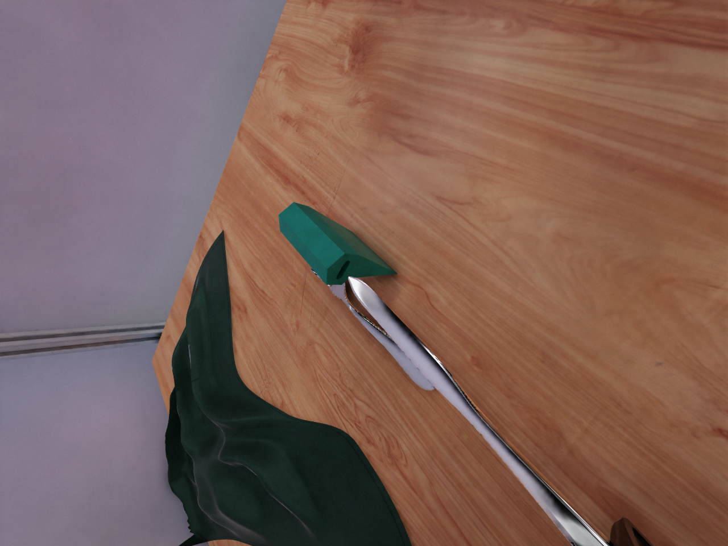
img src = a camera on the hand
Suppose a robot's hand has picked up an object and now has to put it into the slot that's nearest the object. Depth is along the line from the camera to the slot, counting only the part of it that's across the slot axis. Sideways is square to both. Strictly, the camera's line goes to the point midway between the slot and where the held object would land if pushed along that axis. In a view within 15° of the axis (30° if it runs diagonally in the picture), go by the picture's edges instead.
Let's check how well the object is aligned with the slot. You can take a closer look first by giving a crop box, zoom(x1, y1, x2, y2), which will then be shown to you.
zoom(310, 220, 420, 330)
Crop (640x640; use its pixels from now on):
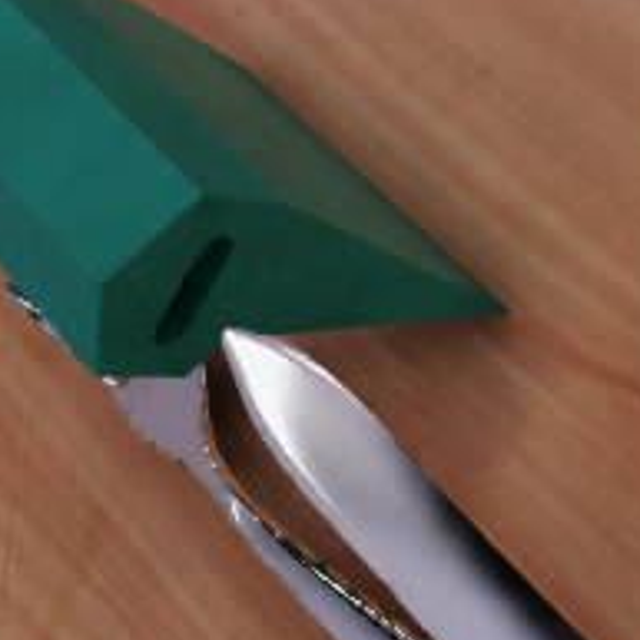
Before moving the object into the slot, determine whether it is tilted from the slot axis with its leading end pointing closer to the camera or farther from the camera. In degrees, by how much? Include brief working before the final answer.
Leading end at (227, 333)
30 mm back along its center line: (411, 537)
If it were straight, that would be at (415, 533)
The difference has a component of 0.6 px farther from the camera
At about 4.3 px/mm, that's 0.6 / 4.3 = 0.1 mm
Its rear end leans asin(0.1 / 30) = 0° that way
Final answer: 0°
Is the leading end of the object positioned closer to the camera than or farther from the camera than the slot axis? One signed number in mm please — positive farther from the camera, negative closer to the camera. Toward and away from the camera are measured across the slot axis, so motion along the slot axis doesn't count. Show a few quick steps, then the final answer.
Leading end at (227, 333), slot at (193, 291)
Gap along the axis ≈ 9.9 mm
Pushed straight in, it lands at (172, 275)
Its miss has a component of 26.0 px closer to the camera
Scale that way ≈ 5.39 px/mm
Offset = 26.0 / 5.39 = 4.8 mm
Final answer: -4.8
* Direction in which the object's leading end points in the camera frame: [-0.59, -0.62, 0.51]
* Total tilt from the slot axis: 1°
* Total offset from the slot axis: 4.8 mm
